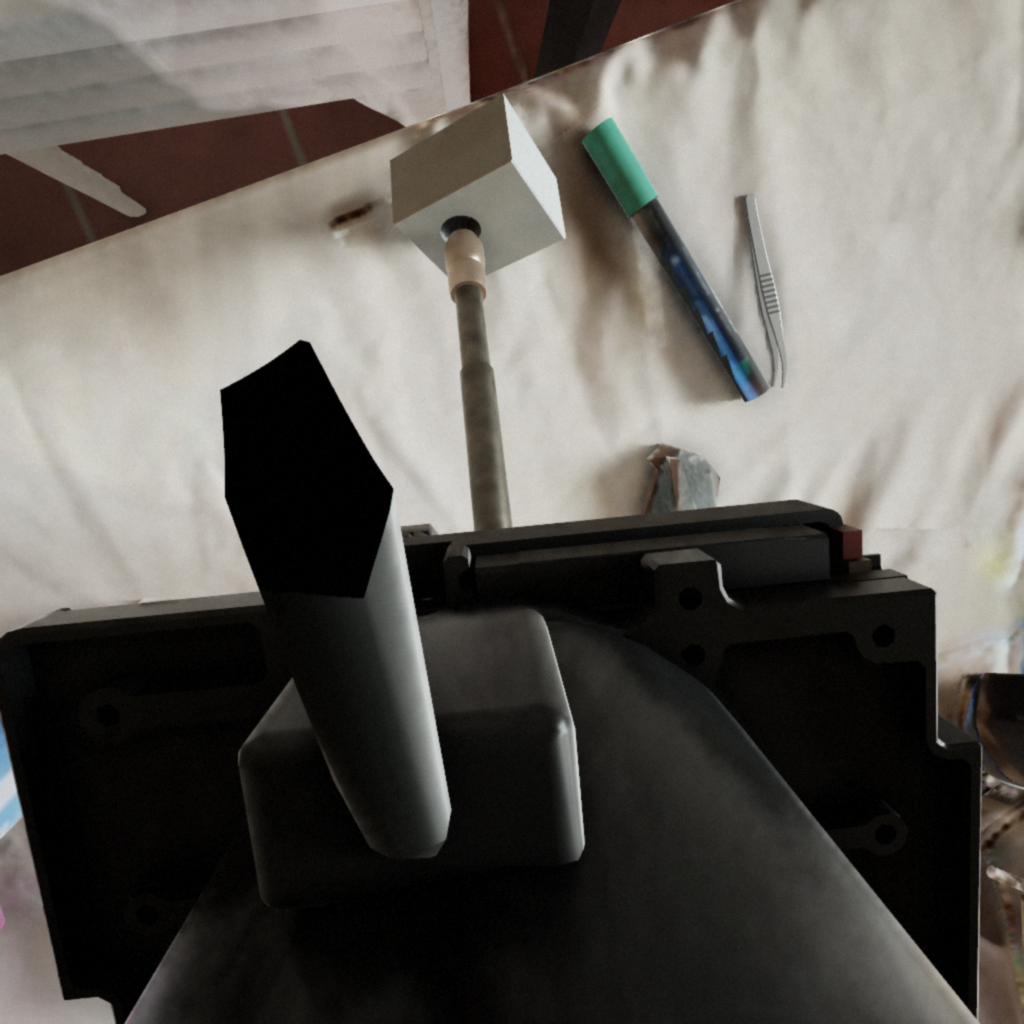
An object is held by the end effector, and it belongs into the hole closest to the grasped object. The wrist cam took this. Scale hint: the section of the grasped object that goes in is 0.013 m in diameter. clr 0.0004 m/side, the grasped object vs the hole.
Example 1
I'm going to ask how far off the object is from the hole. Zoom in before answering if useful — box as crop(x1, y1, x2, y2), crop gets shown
crop(340, 160, 560, 380)
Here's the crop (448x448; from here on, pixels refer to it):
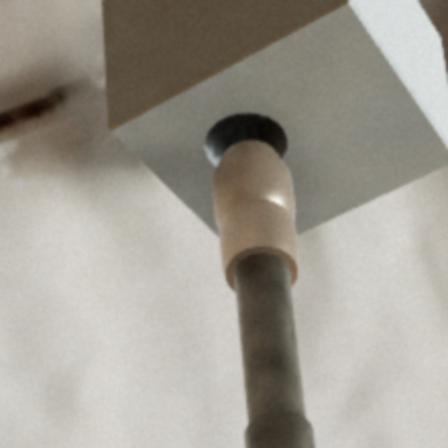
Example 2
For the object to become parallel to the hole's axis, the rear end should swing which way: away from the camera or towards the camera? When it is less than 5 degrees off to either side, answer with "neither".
away
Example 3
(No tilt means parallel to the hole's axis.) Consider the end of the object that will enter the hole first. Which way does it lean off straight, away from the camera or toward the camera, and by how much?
Away from the camera, 7°
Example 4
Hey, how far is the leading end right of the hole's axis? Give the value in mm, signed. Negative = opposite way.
0
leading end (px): (249, 160)
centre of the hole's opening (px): (246, 144)
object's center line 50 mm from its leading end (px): (274, 393)
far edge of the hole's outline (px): (248, 175)
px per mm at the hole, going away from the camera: 4.5
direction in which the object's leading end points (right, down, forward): [-0.11, -0.89, 0.45]
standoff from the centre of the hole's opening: 3 mm
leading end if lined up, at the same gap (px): (247, 158)
